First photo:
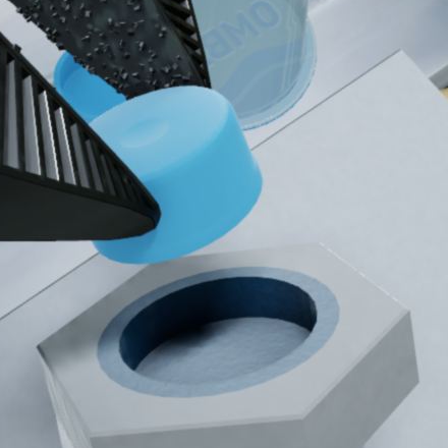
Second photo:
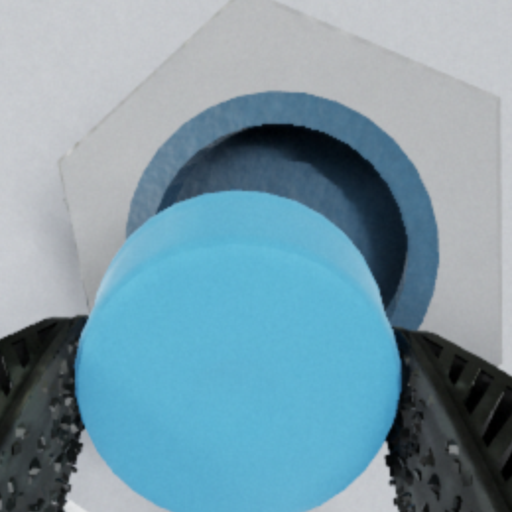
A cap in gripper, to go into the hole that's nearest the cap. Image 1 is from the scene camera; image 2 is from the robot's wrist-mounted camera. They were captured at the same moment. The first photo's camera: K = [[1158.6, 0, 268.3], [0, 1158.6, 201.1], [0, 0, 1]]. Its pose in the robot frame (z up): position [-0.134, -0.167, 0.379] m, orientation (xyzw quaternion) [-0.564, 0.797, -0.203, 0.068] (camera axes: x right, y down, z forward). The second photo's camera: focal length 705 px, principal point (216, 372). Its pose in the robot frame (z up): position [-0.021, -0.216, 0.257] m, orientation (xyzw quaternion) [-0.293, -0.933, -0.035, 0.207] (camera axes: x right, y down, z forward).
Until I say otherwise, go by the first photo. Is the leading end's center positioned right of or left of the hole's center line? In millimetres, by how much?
Left, 2.9 mm
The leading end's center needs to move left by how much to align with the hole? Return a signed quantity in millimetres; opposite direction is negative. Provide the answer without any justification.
-2.9
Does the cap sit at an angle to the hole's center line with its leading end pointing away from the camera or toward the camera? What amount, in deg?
Away, 8.6°
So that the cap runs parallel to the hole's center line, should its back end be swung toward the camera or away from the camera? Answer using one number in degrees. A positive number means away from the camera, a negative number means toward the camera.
8.6
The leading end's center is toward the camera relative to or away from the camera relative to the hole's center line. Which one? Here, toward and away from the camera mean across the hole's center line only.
Away
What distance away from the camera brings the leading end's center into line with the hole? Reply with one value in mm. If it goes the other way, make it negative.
-1.1
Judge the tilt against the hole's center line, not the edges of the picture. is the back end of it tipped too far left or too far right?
left
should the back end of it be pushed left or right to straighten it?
right
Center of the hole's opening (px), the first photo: (217, 326)
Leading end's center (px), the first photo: (176, 204)
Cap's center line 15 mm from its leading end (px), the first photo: (146, 138)
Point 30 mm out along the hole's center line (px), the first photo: (187, 185)
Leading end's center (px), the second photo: (237, 333)
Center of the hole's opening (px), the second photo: (274, 260)
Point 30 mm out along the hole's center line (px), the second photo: (230, 317)
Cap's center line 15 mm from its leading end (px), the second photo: (236, 395)
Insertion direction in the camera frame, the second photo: [0.23, -0.35, 0.91]
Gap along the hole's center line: 26.4 mm
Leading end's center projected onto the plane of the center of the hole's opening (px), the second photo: (273, 280)
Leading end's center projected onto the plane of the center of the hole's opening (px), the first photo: (202, 326)
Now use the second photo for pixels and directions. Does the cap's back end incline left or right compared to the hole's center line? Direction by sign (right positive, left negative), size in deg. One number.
11.5
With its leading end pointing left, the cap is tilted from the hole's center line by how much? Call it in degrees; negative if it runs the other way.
11.5
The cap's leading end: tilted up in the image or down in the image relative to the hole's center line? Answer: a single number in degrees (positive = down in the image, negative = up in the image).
-5.7
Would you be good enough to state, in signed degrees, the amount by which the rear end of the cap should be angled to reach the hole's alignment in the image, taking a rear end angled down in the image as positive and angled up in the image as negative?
-5.7°
